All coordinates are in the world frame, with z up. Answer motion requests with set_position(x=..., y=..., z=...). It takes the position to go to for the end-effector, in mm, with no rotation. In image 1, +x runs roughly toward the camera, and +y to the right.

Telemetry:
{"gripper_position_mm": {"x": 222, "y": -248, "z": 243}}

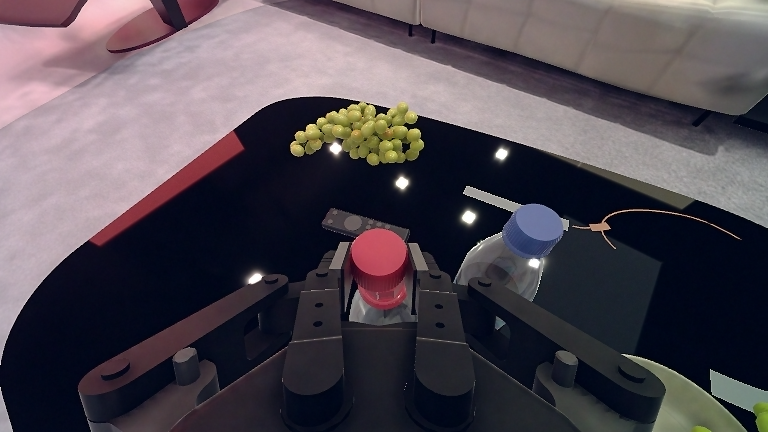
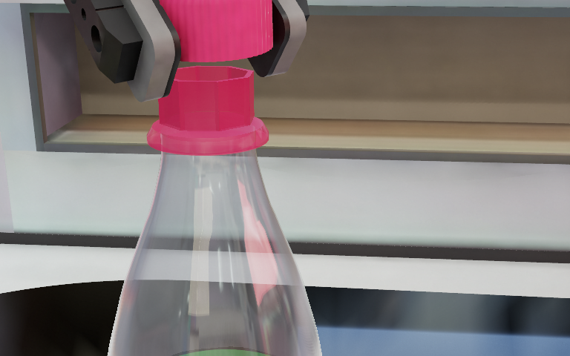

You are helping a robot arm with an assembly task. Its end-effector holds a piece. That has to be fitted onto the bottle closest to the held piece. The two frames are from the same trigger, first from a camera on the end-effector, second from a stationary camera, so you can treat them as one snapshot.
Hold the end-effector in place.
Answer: set_position(x=222, y=-248, z=243)
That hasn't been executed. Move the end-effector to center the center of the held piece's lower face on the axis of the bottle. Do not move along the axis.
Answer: set_position(x=223, y=-246, z=243)
